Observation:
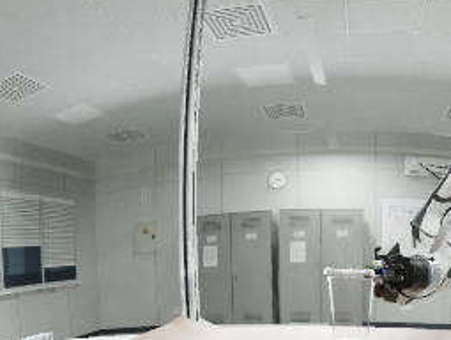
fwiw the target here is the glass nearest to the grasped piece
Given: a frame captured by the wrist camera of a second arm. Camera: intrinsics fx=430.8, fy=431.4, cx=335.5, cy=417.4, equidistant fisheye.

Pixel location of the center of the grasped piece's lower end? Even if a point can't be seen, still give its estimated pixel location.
(349, 274)

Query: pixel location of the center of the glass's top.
(351, 276)

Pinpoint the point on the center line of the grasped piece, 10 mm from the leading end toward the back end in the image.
(349, 269)

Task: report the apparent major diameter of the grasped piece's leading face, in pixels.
49 px

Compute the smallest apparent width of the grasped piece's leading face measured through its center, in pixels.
1 px

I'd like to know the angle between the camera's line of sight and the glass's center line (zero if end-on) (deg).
89°

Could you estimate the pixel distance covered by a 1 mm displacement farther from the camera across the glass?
0.0

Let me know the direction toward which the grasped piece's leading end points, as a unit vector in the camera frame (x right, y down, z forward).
[-0.02, 0.94, 0.35]

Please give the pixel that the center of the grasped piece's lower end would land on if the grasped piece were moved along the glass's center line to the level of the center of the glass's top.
(349, 276)
